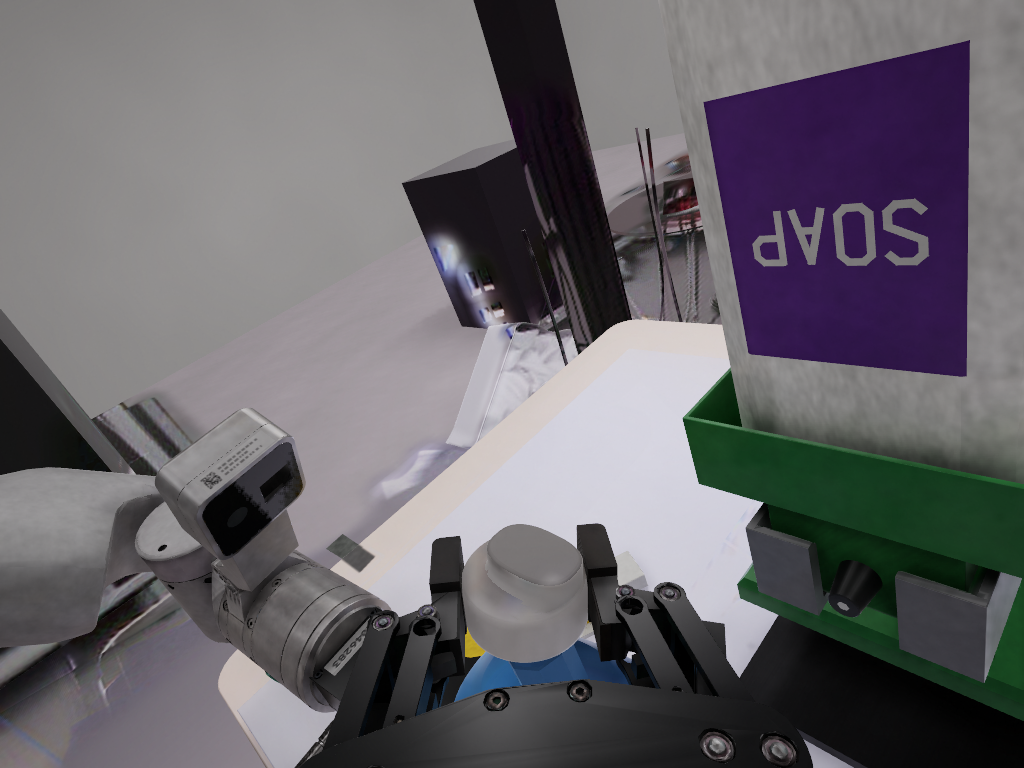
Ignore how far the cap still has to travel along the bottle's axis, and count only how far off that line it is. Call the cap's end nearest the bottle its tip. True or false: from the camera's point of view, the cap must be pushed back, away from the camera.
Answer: False
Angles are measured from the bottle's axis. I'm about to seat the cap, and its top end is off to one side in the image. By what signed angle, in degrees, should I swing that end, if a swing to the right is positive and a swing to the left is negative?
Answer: -15°
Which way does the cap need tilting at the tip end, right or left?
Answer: Right
